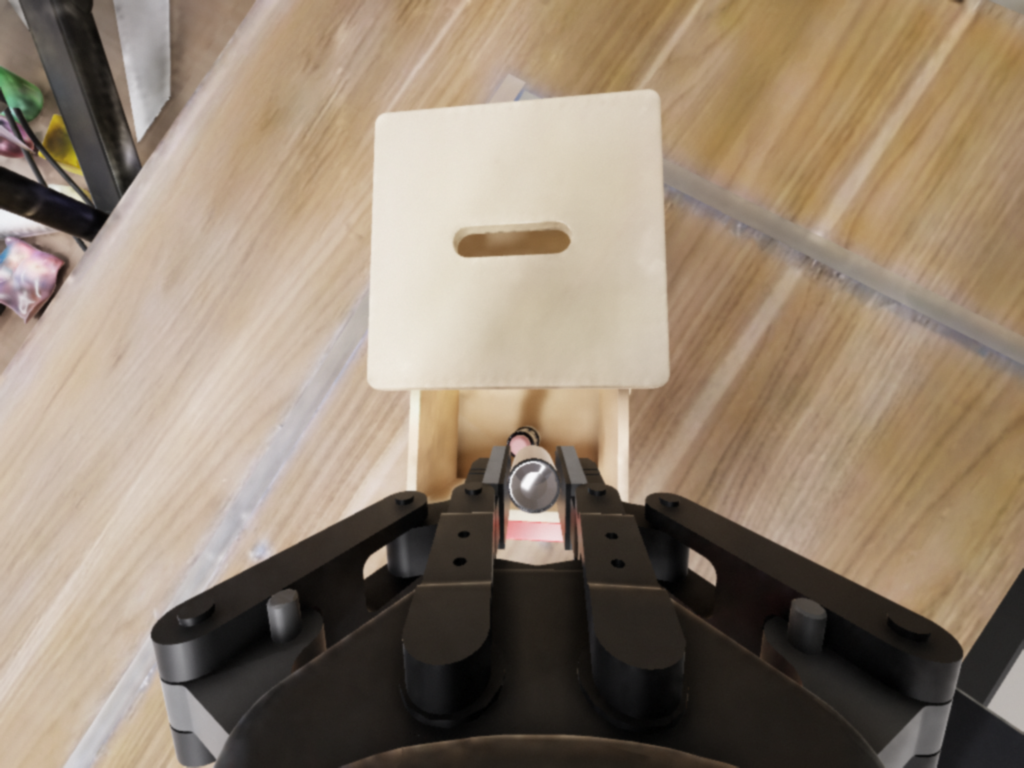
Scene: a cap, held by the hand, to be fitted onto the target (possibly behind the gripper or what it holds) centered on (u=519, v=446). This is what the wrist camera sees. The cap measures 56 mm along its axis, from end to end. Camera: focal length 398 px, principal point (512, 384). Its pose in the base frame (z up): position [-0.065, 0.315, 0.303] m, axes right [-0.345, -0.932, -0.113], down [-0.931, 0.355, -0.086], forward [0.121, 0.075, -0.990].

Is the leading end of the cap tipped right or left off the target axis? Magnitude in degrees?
4° left

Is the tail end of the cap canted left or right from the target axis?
Right

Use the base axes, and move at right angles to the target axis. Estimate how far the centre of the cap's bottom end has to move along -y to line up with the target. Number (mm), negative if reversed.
-6.4

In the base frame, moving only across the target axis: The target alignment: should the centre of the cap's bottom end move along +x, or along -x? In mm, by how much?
9.6 mm +x

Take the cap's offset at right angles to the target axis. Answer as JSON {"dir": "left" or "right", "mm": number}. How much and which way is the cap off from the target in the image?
{"dir": "right", "mm": 9.3}

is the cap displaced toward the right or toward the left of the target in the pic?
toward the right

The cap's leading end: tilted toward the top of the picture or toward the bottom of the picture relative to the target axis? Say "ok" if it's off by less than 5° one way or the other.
ok

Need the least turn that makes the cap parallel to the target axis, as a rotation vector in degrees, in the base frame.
[-3, 2, 0]

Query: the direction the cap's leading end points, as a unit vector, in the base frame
[0.03, 0.06, -1.00]

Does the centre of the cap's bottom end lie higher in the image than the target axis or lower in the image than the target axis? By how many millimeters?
6.7 mm lower

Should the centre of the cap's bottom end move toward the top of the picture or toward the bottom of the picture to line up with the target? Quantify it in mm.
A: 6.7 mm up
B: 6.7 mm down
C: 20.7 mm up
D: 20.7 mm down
A

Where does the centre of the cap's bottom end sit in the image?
(532, 465)

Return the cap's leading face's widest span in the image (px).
40

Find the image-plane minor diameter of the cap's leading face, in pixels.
39

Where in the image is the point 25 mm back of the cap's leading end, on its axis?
(533, 472)

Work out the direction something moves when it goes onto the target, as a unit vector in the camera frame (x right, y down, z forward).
[0.11, 0.09, 0.99]

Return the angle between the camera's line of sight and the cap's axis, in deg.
7

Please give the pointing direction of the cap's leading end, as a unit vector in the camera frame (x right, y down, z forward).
[0.05, 0.08, 1.00]

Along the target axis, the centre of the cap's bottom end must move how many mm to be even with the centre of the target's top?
Unclear from nearly end-on: roughly 20 to 43 mm. A look from the side would help.

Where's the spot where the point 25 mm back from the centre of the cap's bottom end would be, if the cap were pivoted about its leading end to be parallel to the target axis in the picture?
(529, 472)

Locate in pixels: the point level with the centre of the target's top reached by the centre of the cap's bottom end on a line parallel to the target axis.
(536, 458)
